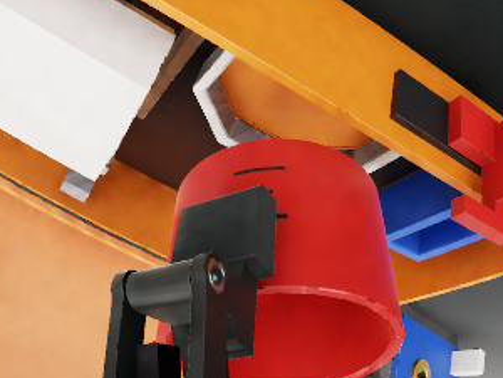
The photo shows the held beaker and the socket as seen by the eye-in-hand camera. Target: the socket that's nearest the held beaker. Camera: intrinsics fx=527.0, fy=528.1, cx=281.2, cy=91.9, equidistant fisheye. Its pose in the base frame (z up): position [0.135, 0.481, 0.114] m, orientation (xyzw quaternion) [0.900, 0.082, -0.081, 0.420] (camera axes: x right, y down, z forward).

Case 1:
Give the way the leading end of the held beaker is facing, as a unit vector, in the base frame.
[-0.21, -0.24, -0.95]
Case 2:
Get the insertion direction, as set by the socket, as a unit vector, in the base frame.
[0.00, 0.00, -1.00]
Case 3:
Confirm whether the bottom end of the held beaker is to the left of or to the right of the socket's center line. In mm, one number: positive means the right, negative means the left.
0
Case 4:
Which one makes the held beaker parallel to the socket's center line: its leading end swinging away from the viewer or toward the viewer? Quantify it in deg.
toward, 15 deg
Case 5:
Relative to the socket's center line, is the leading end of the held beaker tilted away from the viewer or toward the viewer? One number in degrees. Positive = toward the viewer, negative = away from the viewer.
-15
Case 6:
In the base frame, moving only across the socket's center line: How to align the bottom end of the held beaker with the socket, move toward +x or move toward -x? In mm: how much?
0 mm
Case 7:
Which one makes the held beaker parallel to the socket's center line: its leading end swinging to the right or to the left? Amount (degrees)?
right, 12 deg
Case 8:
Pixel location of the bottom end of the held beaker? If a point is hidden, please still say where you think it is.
(277, 213)
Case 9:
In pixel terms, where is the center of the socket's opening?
(302, 120)
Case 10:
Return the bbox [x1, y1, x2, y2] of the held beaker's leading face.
[176, 137, 378, 269]
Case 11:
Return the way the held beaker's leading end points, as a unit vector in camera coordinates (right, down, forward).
[-0.02, -0.59, 0.80]
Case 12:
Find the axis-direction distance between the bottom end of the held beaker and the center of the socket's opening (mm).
33 mm
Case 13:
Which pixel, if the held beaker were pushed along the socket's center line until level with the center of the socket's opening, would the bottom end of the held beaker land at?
(300, 121)
